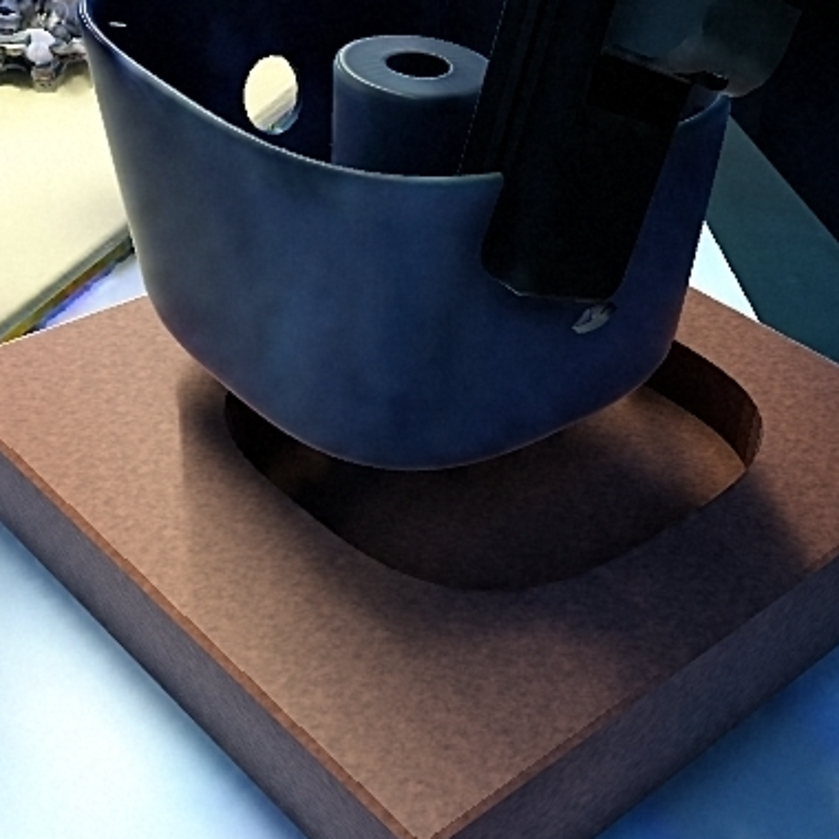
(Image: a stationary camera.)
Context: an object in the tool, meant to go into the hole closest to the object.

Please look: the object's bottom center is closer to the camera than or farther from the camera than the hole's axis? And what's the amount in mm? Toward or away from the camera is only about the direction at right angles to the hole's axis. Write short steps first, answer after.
Bottom at (418, 327), hole at (497, 408)
Gap along the axis ≈ 10.9 mm
Pushed straight in, it lands at (422, 384)
Its miss has a component of 24.6 px farther from the camera
Scale that way ≈ 3.12 px/mm
Offset = 24.6 / 3.12 = 7.9 mm
Final answer: Farther, 7.9 mm

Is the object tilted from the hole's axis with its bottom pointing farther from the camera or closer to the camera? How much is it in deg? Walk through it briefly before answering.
If it were straight, the object would be seen about 61° from end-on
It's seen about 60° from end-on
Its rear end leans 61 - 60 = 1° closer to the camera, so its bottom points farther from the camera
Final answer: Farther, 1°

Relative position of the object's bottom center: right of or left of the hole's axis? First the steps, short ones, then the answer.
Bottom at (418, 327), hole at (497, 408)
Gap along the axis ≈ 10.9 mm
Pushed straight in, it lands at (422, 384)
Its miss has a component of 74.5 px left
Scale that way ≈ 5.51 px/mm
Offset = 74.5 / 5.51 = 13.5 mm
Final answer: Left

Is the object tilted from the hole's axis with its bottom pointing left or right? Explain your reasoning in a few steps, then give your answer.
Bottom at (418, 327)
30 mm back along its center line: (417, 139)
If it were straight, that would be at (405, 137)
The difference has a component of 12.5 px right
At about 6.64 px/mm, that's 12.5 / 6.64 = 1.9 mm
Its rear end leans asin(1.9 / 30) = 4° that way, so its bottom points left
Final answer: Left

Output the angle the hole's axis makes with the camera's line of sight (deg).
57°

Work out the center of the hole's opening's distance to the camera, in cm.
19.7 cm
